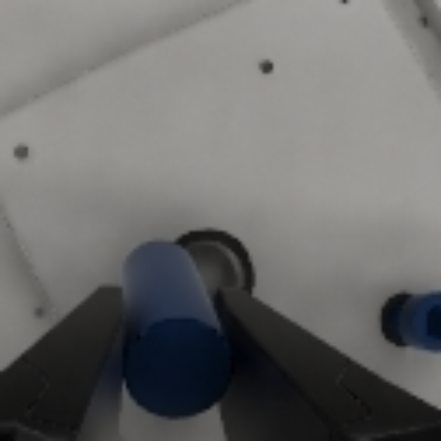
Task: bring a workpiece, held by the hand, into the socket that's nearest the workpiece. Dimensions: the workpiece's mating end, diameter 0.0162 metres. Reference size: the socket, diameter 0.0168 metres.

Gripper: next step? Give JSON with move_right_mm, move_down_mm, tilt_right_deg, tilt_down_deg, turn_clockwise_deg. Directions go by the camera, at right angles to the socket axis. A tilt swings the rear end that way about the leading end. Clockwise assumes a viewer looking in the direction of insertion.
{"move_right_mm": 11.0, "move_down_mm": 0.6, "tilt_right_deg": 2, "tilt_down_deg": -18, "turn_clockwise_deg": 0}
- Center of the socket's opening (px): (206, 278)
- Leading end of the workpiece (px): (158, 275)
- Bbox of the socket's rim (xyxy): [168, 240, 244, 316]
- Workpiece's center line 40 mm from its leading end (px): (173, 344)
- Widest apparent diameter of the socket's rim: 77 px
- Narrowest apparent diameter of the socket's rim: 74 px
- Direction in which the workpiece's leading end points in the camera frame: [0.02, -0.21, 0.98]
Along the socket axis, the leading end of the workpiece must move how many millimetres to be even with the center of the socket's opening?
Can't tell exactly when looking along the axis: roughly 0 to 6 mm. A side view would settle it.
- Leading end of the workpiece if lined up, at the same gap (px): (209, 278)
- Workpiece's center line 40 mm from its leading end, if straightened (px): (181, 265)
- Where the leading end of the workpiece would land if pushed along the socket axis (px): (157, 276)
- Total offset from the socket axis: 11.0 mm
